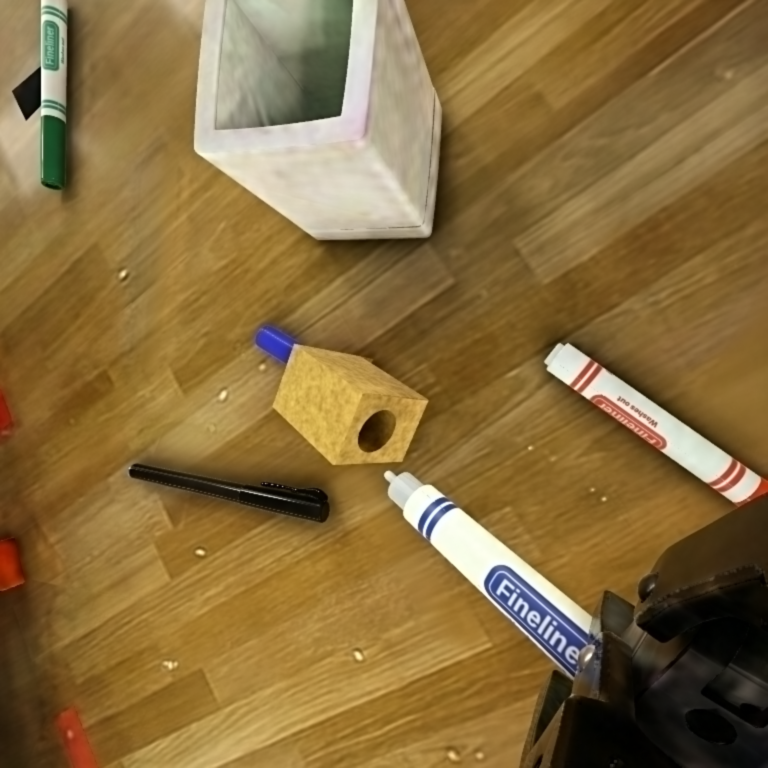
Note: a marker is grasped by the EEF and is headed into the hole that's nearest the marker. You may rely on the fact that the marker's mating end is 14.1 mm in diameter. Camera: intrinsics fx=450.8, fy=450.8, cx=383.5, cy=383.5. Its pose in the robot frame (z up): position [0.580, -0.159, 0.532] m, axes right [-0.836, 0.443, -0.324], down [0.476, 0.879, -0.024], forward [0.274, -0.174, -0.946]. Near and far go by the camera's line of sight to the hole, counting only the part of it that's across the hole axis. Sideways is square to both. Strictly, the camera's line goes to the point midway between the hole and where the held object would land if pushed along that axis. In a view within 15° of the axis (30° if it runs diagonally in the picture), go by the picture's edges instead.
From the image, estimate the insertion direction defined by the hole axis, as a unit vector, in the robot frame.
[0.51, -0.76, -0.40]

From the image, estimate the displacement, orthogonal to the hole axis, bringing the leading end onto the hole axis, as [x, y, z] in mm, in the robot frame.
[-8.3, -2.0, -6.7]

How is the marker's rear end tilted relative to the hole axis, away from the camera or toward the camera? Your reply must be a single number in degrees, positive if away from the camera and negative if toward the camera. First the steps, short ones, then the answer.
If it were straight, the marker would be seen about 56° from end-on
It's seen about 56° from end-on
Its rear end leans 56 - 56 = 0°
=> 0

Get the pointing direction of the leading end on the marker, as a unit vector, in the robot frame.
[0.50, -0.76, -0.41]

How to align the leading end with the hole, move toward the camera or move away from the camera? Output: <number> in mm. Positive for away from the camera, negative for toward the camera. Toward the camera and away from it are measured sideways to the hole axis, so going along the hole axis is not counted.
4.3

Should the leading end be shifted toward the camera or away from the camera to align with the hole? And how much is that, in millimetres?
4.3 mm away

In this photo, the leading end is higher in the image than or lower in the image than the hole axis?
Lower

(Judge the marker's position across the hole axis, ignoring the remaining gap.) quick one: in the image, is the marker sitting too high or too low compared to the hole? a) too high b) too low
b

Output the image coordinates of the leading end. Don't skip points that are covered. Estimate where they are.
[385, 472]

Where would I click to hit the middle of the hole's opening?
[377, 431]

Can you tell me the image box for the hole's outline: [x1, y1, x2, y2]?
[357, 409, 395, 452]

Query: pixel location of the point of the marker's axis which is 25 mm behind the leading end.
[433, 515]

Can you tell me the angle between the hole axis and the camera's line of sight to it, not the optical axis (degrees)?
52

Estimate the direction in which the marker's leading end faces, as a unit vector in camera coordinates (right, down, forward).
[-0.62, -0.42, 0.66]

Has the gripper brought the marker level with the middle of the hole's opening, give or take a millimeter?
No

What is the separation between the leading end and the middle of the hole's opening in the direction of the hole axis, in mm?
18.2

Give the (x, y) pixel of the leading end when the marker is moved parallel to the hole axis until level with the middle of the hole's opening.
[356, 446]

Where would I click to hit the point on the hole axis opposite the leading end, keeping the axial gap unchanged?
[408, 455]
